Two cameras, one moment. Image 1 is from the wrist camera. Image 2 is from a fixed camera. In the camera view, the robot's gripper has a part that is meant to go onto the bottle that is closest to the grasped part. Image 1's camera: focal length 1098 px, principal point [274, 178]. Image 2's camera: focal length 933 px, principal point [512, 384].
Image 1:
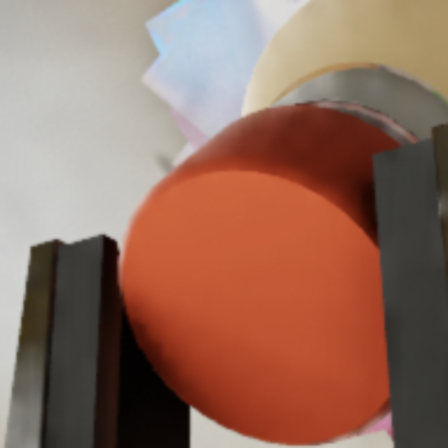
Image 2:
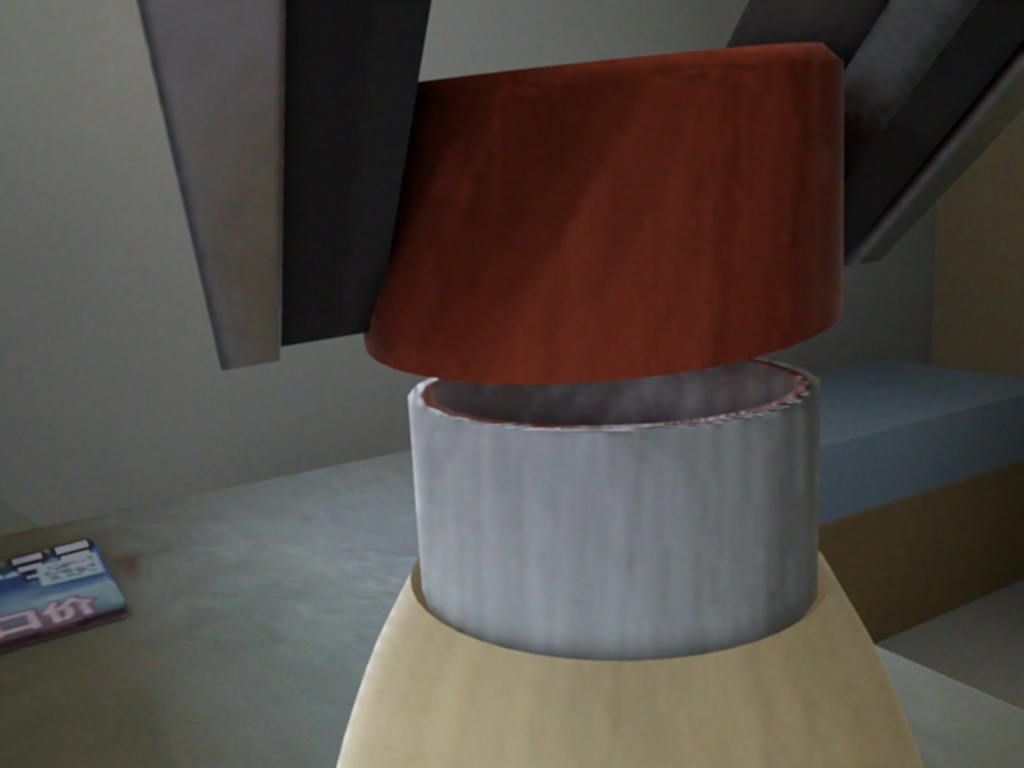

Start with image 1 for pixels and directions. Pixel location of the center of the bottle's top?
[334, 217]
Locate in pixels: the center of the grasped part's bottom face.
[313, 243]
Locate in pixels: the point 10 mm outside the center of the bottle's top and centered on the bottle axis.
[314, 241]
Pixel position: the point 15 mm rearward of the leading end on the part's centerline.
[273, 293]
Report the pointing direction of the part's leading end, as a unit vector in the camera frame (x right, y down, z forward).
[0.36, -0.37, 0.86]
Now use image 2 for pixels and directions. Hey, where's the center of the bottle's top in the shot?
[610, 382]
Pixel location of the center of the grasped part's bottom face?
[597, 314]
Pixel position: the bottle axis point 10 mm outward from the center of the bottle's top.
[607, 269]
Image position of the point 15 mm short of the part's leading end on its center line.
[583, 135]
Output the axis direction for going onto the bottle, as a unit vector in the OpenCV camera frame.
[0.05, 0.98, 0.19]
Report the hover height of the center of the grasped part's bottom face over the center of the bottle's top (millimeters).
6.4
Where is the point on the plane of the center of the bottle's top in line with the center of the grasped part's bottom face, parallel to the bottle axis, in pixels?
[599, 386]
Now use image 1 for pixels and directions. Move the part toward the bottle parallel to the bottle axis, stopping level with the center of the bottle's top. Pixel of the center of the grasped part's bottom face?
[326, 228]
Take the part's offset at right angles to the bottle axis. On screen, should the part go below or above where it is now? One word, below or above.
above
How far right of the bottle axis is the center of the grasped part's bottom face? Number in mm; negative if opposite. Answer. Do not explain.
-1.2
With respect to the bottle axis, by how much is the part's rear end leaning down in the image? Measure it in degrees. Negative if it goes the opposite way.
6
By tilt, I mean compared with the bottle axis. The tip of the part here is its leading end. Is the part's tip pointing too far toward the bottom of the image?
No
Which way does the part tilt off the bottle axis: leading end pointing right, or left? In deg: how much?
3 degrees right
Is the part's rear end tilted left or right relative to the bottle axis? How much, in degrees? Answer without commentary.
3 degrees left
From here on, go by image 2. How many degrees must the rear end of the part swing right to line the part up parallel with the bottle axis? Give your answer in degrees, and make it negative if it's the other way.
2
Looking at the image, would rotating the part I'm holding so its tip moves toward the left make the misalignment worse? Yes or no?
No
